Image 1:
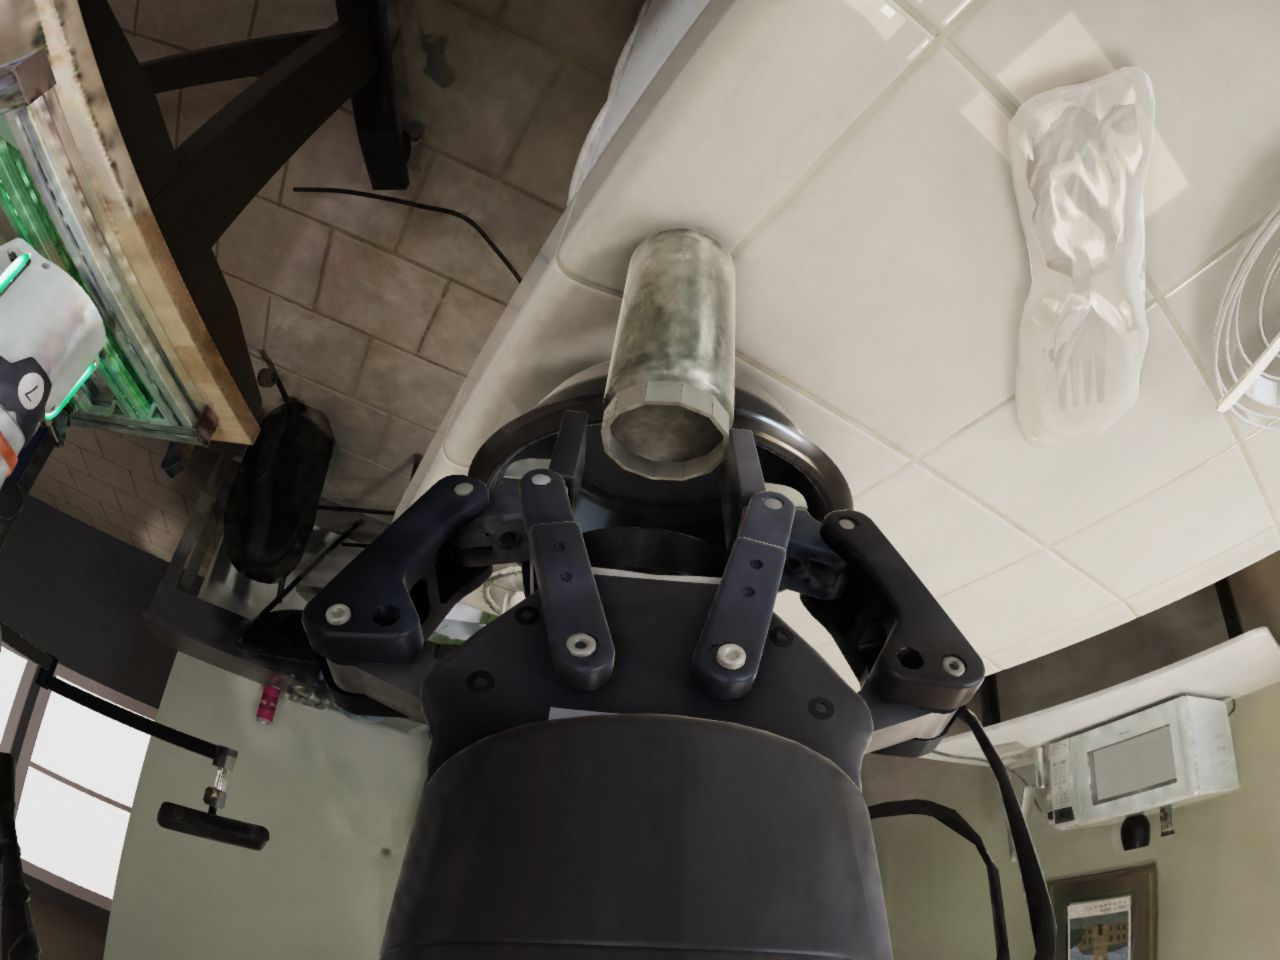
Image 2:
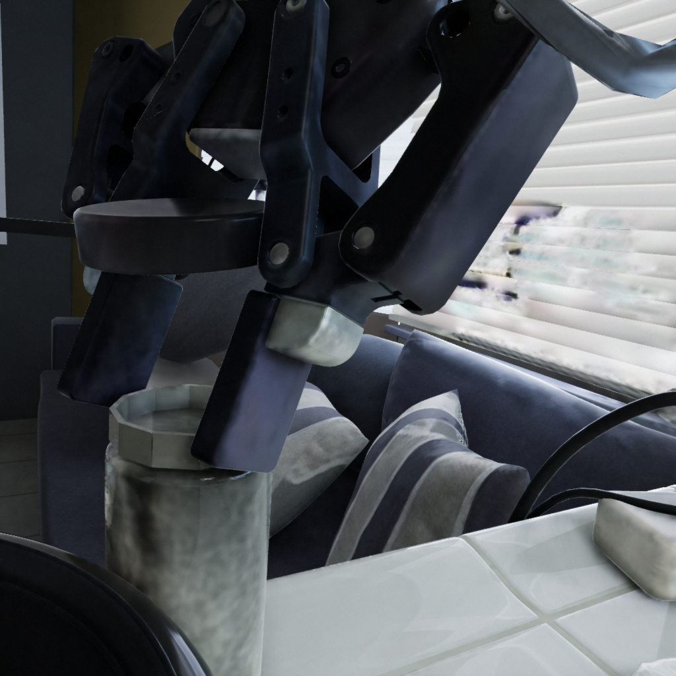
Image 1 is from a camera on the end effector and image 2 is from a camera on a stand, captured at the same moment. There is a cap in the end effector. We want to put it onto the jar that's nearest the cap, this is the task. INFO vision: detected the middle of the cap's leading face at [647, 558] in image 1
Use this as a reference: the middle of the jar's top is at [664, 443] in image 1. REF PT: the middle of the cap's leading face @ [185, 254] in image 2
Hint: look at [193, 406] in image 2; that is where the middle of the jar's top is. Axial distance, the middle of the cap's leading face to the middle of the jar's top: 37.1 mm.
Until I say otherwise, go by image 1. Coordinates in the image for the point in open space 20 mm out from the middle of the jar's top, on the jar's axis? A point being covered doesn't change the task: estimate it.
[659, 500]

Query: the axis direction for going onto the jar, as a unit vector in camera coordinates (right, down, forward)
[0.10, -0.82, 0.57]

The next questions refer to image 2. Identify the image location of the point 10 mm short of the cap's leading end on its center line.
[181, 210]

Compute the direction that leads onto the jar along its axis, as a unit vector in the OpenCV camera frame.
[-0.09, 0.98, 0.20]

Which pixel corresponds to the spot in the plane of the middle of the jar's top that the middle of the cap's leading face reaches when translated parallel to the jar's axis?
[180, 407]

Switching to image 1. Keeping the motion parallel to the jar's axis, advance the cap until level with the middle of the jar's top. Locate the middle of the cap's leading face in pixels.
[659, 449]

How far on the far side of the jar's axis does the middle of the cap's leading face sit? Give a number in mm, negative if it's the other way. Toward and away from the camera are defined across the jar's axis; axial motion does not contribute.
2.9

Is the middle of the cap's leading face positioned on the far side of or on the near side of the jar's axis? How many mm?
far side, 2.9 mm

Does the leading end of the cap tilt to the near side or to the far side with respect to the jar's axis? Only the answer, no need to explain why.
near side

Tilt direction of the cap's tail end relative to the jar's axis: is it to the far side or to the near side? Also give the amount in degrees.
far side, 9°

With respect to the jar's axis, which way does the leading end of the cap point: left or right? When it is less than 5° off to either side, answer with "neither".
neither
